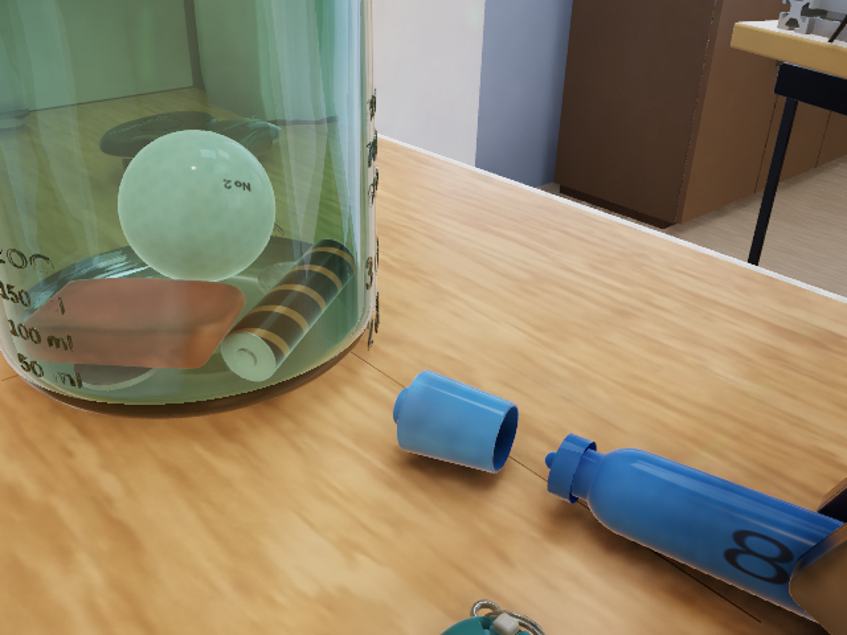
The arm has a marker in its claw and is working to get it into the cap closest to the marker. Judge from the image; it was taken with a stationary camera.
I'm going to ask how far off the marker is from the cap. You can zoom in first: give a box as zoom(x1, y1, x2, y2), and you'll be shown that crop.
zoom(380, 215, 800, 635)
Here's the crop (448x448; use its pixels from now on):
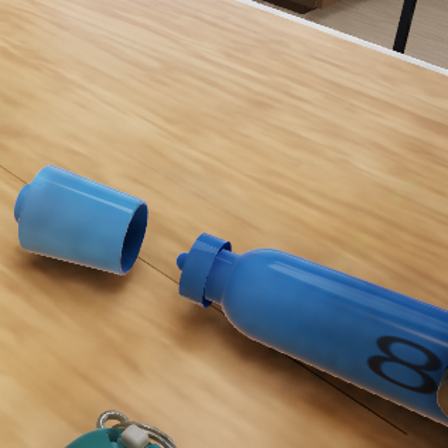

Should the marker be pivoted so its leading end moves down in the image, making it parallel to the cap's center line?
yes

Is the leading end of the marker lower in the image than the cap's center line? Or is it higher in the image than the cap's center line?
lower

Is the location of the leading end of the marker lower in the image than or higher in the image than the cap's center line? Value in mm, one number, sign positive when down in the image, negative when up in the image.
+1.3

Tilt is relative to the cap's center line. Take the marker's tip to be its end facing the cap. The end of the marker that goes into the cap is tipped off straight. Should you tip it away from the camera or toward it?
toward

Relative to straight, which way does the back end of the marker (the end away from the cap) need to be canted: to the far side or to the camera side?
Far side

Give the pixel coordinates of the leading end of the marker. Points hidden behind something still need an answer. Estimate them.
[176, 258]

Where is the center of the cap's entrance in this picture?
[134, 237]

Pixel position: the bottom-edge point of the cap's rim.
[124, 272]

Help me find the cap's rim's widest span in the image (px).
72

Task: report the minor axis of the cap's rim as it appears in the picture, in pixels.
19

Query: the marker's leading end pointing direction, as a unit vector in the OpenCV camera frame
[-0.84, -0.28, 0.47]

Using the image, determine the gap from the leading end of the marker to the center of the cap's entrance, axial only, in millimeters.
9.5

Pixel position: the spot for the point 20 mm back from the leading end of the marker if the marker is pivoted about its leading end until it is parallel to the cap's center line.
[281, 291]

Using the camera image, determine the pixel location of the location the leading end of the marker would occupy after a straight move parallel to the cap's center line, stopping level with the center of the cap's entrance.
[130, 243]

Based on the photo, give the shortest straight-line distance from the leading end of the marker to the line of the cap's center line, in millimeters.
2.1
